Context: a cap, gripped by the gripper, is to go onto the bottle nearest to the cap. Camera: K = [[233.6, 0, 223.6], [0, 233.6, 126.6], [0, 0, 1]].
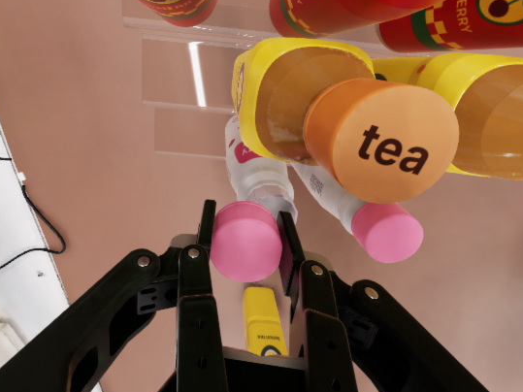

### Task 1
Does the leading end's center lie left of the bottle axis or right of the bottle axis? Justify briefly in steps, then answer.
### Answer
Leading end at (244,229), bottle at (272,216)
Gap along the axis ≈ 12.7 mm
Pushed straight on, it lands at (242,216)
Its miss has a component of 29.1 px left
Scale that way ≈ 1.52 px/mm
Offset = 29.1 / 1.52 = 19.1 mm
Answer: left

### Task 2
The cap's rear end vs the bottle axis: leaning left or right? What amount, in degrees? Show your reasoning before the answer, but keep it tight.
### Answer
Leading end at (244,229)
10 mm back along its center line: (244,241)
If it were straight, that would be at (245,242)
The difference has a component of 0.5 px left
At about 1.77 px/mm, that's 0.5 / 1.77 = 0.3 mm
Its rear end leans asin(0.3 / 10) = 2° that way, so its leading end points right
Answer: 2 deg left

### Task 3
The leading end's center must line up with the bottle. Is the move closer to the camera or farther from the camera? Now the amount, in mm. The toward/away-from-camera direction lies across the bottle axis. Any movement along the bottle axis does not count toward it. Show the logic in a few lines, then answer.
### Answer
Leading end at (244,229), bottle at (272,216)
Gap along the axis ≈ 12.7 mm
Pushed straight on, it lands at (242,216)
Its miss has a component of 6.5 px closer to the camera
Scale that way ≈ 1.31 px/mm
Offset = 6.5 / 1.31 = 5.0 mm
Answer: 5.0 mm farther
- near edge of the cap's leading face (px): (236,200)
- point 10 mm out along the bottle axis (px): (275,227)
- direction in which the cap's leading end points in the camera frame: [0.03, -0.21, 0.98]
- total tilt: 4 deg
